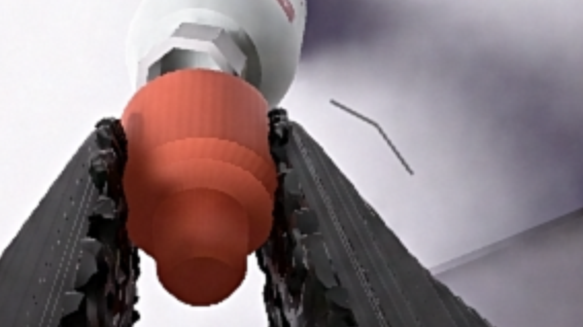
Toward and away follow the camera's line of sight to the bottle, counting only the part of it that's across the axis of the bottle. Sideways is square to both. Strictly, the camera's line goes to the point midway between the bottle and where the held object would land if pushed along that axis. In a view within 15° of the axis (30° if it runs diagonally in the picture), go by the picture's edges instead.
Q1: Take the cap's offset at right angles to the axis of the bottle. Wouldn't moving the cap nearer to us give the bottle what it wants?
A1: Yes
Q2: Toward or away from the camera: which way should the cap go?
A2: Toward the camera
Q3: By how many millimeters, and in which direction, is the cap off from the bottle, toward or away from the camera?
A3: 1 mm away from the camera
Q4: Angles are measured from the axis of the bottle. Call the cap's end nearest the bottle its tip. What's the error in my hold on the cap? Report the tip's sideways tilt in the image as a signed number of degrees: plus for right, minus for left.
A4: -17.5°
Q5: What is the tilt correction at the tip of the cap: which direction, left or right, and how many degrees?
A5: Right, 17.5°
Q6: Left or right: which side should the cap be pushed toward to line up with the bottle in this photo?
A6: left
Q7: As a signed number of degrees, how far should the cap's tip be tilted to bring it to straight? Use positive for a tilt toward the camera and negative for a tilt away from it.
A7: -14.0°
